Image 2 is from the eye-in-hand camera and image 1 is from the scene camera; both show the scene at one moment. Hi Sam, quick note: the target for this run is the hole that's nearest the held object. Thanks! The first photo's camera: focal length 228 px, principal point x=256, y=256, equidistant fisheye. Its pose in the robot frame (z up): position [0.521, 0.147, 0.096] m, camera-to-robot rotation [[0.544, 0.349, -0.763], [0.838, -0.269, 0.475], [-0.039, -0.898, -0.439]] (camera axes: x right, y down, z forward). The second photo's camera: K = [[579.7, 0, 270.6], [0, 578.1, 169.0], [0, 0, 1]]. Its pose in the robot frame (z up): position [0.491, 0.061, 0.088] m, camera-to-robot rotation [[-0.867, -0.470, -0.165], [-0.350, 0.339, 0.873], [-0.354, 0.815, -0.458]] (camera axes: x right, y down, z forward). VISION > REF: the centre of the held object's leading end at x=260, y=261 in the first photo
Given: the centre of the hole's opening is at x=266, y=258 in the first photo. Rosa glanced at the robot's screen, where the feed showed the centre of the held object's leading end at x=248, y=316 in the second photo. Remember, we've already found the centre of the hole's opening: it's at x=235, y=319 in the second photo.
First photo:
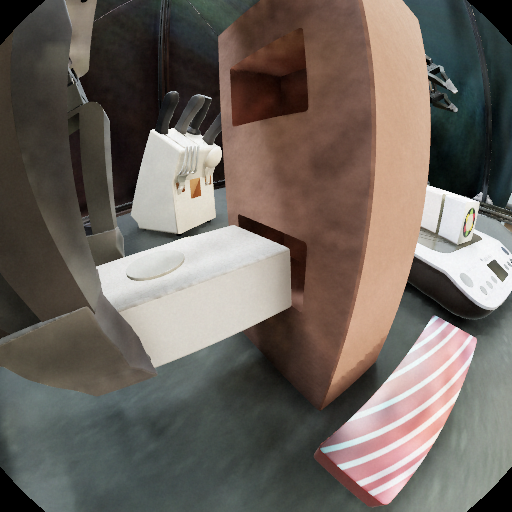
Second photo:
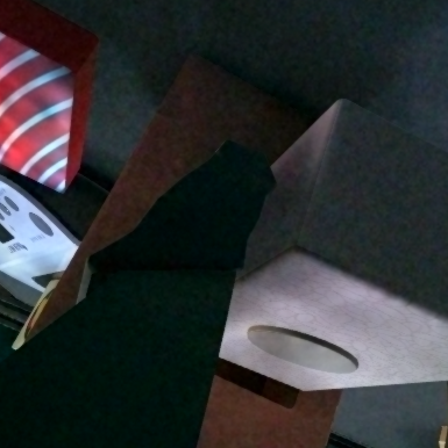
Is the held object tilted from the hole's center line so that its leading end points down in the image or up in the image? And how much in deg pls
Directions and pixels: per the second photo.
Down, 1°

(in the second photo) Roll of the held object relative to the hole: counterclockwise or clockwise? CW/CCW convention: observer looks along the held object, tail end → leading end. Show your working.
Across its leading end, its midline runs from x=232, y=363 to x=262, y=272
Matched to the hole, that would run from x=230, y=362 to x=264, y=273
So it's rolled about 3° counterclockwise
Final answer: Counterclockwise

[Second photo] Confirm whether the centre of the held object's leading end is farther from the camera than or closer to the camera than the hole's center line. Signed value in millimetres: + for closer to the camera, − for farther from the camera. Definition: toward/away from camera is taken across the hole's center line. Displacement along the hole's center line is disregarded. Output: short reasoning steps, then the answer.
The second photo: leading end at x=248, y=316, hole at x=235, y=319
The first photo: leading end at x=260, y=261, hole at x=266, y=258
Let g be the gap along the axis, d the offset away from the second photo's camera, and s the offset downward in the second photo
s ≈ 0.3 mm
In the second photo it looks 3.0 mm out along the axis: 0.31 g + 0.95 d = 3.0
In the first photo it looks 2.5 mm out along the axis: 0.86 g + 0.5 d + 0.11 s = 2.5
Solving: g = 1.3 mm, d = 2.7 mm
Final answer: -2.7

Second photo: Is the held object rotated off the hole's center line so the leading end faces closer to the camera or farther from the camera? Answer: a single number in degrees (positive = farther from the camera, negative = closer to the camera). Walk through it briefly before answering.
Leading end at x=248, y=316
50 mm back along its center line: x=358, y=269
If it were straight, that would be at x=353, y=277
The difference has a component of 7.8 px farther from the camera
At about 5.71 px/mm, that's 7.8 / 5.71 = 1.4 mm
Its tail end leans asin(1.4 / 50) = 2° that way, so its leading end points closer to the camera
Final answer: -2

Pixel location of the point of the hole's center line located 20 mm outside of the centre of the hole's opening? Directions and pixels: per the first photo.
x=216, y=275

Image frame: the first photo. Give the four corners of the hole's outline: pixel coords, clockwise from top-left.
x=237, y=213, x=307, y=243, x=301, y=313, x=241, y=267

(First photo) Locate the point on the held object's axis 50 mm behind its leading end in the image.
x=125, y=309

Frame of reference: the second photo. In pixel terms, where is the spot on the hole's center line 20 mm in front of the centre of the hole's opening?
x=265, y=308

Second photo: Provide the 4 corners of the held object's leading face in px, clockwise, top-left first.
x=192, y=241, x=329, y=301, x=305, y=392, x=155, y=332

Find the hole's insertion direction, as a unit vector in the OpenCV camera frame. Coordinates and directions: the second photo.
[-0.35, 0.34, 0.87]

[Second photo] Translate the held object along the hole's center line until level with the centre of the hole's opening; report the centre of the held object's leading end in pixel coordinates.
x=246, y=317

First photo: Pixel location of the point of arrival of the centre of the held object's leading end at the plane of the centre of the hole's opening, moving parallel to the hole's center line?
x=263, y=260

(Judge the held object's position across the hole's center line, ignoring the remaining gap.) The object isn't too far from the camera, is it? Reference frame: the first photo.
Yes, it is.

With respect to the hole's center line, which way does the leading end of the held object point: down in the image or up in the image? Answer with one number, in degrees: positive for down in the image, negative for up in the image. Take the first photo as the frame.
-1
